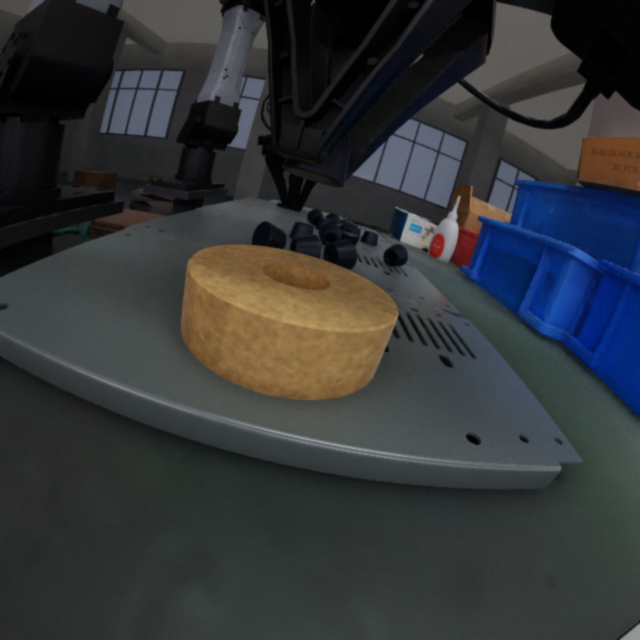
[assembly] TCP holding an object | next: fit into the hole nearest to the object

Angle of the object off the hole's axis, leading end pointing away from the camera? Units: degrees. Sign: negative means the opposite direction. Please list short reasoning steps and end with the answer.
If it were straight, the object would be seen about 91° from end-on
It's seen about 97° from end-on
Its rear end leans 97 - 91 = 6° farther from the camera, so its leading end points closer to the camera
=> -6
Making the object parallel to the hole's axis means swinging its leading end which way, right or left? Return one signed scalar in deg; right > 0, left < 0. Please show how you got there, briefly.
Leading end at x=312, y=177
10 mm back along its center line: x=323, y=145
If it were straight, that would be at x=322, y=144
The difference has a component of 1.8 px right
At about 3.58 px/mm, that's 1.8 / 3.58 = 0.5 mm
Its rear end leans asin(0.5 / 10) = 3° that way, so its leading end points left
=> 3
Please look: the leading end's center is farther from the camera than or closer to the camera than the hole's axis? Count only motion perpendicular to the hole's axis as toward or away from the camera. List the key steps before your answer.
Leading end at x=312, y=177, hole at x=296, y=276
Gap along the axis ≈ 27.6 mm
Pushed straight in, it lands at x=288, y=267
Its miss has a component of 6.1 px farther from the camera
Scale that way ≈ 0.96 px/mm
Offset = 6.1 / 0.96 = 6.4 mm
=> farther
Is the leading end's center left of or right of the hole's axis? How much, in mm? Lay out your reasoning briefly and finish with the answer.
Leading end at x=312, y=177, hole at x=296, y=276
Gap along the axis ≈ 27.6 mm
Pushed straight in, it lands at x=288, y=267
Its miss has a component of 9.7 px left
Scale that way ≈ 3.45 px/mm
Offset = 9.7 / 3.45 = 2.8 mm
=> left, 2.8 mm
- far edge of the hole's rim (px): x=298, y=267
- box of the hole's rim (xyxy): [262, 264, 330, 290]
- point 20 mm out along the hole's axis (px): x=315, y=206
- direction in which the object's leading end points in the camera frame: [-0.31, 0.91, 0.28]
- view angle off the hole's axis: 73°
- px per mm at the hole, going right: 3.6
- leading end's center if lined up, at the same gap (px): x=323, y=179
